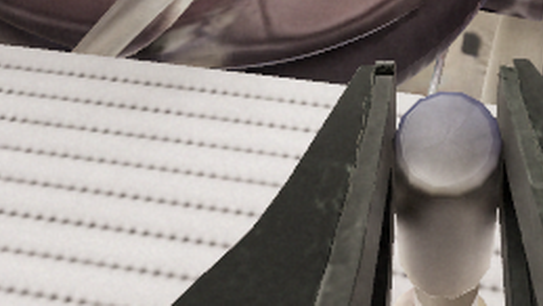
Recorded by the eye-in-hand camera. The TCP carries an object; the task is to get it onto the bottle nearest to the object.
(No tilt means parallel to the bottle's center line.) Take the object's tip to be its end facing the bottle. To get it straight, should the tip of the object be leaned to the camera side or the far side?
Lean it 3° to the camera side.
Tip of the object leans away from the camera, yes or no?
Yes
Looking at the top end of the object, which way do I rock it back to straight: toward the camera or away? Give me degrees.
Away from the camera, 3°
